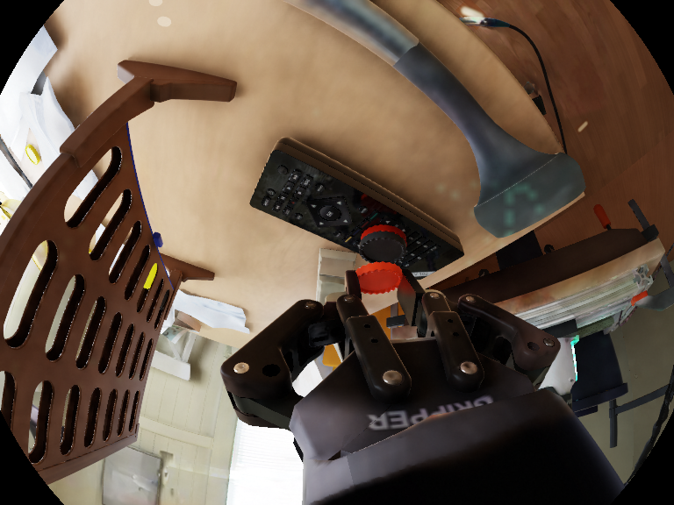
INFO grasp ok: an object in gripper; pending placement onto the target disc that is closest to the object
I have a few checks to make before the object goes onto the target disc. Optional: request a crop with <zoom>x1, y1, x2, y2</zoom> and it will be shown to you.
<zoom>330, 220, 430, 320</zoom>
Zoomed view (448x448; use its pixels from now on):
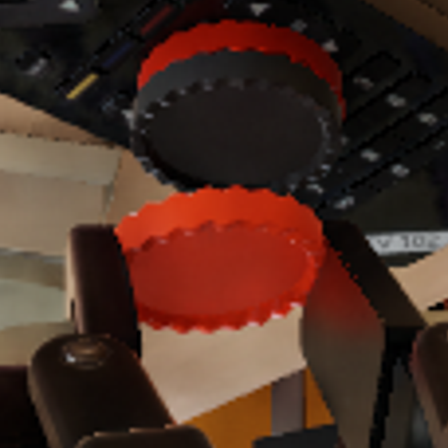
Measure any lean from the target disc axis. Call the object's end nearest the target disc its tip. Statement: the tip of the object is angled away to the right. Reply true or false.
false
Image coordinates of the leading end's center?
(212,246)
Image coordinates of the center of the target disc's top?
(235,146)
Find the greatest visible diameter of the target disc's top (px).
213 px
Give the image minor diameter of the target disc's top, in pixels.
123 px
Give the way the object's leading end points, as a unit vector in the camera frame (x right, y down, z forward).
[-0.02, -0.81, 0.58]
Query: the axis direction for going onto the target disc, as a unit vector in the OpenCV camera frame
[0.11, -0.82, 0.57]
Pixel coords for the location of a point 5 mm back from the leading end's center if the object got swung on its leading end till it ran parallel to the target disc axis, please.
(211,276)
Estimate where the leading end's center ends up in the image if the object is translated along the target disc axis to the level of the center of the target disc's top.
(215,148)
